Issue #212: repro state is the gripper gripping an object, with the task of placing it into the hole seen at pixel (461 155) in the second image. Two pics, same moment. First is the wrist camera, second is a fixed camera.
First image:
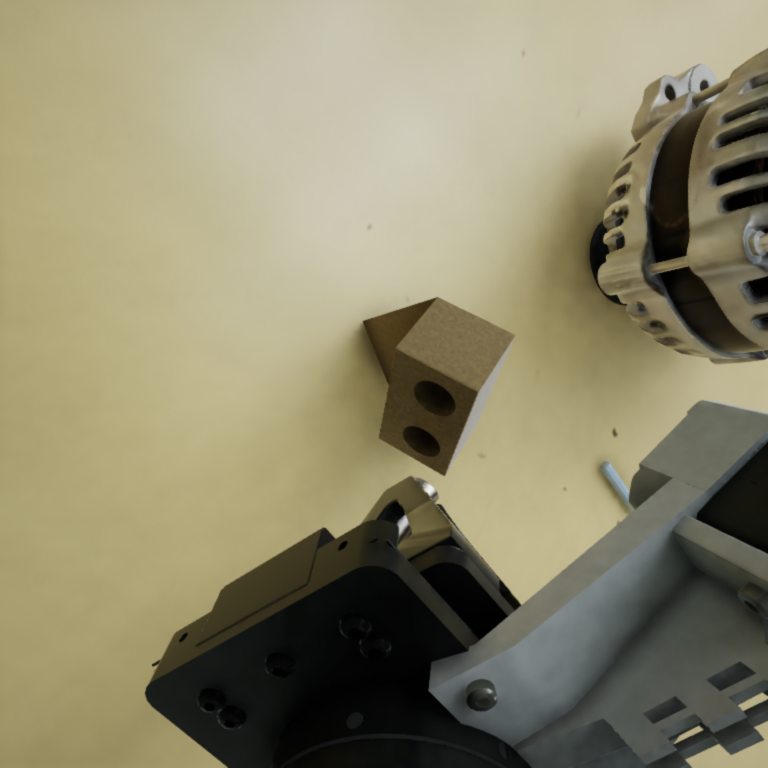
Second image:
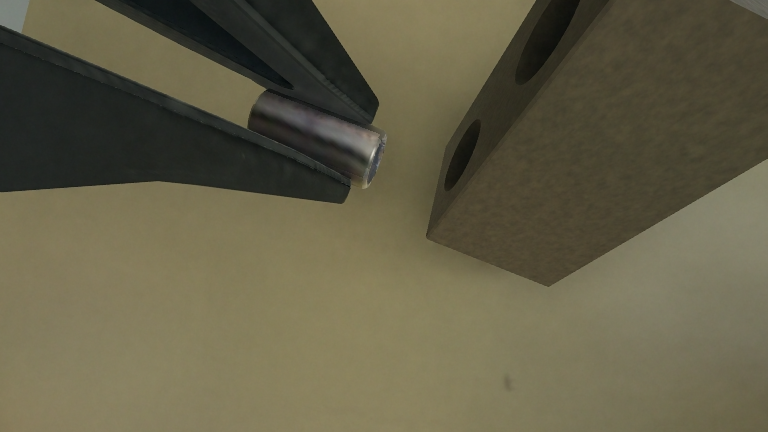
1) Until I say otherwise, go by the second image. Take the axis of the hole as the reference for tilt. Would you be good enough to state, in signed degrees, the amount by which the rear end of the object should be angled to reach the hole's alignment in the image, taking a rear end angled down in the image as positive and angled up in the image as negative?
-2°
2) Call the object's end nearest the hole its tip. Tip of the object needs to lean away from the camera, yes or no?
Yes
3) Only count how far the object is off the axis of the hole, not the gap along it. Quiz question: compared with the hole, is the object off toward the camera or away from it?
Toward it
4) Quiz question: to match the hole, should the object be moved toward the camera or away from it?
Away from it
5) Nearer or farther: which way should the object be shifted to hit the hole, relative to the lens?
Farther
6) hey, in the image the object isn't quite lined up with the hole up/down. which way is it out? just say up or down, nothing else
down
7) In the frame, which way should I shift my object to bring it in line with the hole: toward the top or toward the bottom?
top
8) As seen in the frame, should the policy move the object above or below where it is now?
Above
